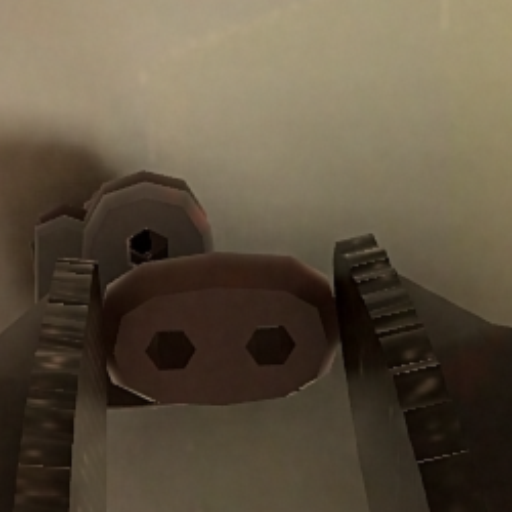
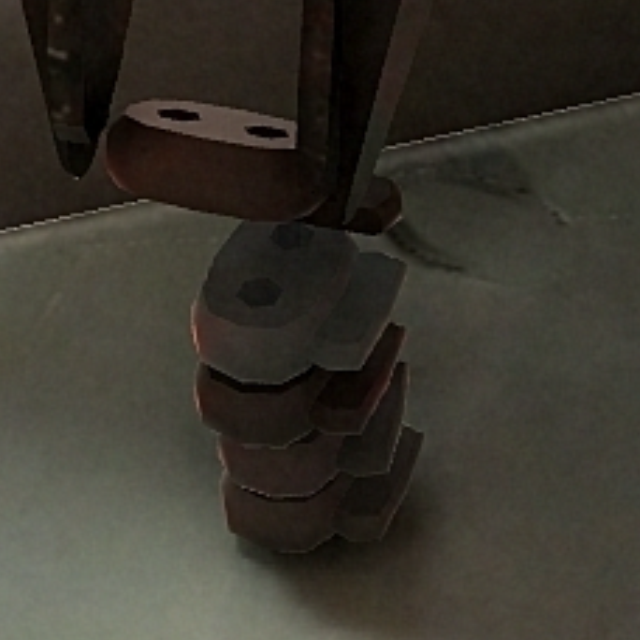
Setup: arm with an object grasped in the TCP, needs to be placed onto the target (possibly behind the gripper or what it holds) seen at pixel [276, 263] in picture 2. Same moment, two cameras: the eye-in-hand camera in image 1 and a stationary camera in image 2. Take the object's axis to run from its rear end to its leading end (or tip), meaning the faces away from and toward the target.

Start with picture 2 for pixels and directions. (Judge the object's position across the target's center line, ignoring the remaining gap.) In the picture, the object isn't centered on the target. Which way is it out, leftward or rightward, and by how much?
Leftward, 6 mm
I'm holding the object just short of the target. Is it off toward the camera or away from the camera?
It's off away from the camera.
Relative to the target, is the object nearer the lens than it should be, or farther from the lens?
Farther
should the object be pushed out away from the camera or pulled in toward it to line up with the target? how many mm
pulled in toward the camera, 4 mm
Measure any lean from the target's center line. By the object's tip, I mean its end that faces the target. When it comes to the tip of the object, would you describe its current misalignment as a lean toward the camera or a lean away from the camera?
Toward
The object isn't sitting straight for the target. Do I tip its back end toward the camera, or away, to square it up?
Toward
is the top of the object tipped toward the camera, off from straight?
no
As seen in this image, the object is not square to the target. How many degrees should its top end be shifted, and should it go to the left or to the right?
8.6 degrees, to the left
